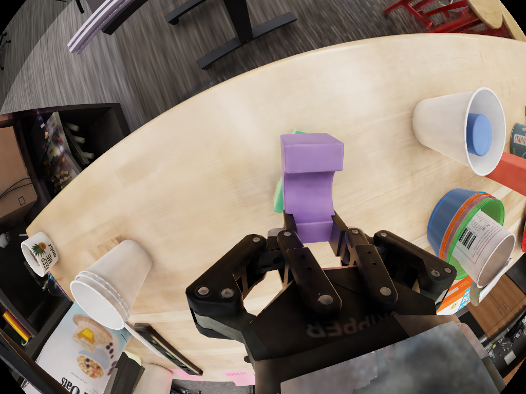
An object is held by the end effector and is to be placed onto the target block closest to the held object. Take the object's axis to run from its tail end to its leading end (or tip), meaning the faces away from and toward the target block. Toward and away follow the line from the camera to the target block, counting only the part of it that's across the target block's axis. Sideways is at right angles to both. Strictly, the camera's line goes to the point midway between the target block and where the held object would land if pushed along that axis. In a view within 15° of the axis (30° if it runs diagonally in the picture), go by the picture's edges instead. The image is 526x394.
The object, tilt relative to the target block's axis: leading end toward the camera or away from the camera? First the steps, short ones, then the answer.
If it were straight, the object would be seen about 19° from end-on
It's seen about 23° from end-on
Its tail end leans 23 - 19 = 4° away from the camera, so its leading end points toward the camera
=> toward

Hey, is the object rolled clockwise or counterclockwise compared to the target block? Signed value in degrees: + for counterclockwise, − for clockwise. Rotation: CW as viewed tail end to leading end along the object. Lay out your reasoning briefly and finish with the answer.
Across its leading end, its midline runs from (282, 179) to (326, 177)
Matched to the target block, that would run from (282, 173) to (325, 183)
So it's rolled about 17° counterclockwise
=> 17

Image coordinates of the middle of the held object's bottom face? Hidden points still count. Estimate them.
(304, 178)

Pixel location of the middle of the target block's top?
(305, 178)

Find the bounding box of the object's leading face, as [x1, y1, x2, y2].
[279, 132, 327, 218]

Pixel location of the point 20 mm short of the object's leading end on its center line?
(309, 187)

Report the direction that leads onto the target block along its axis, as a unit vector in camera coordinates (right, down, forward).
[0.03, -0.36, 0.93]

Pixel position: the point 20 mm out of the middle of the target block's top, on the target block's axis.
(309, 185)

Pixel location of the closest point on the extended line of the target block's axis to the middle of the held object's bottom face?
(306, 179)

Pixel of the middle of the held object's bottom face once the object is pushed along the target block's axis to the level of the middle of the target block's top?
(303, 176)
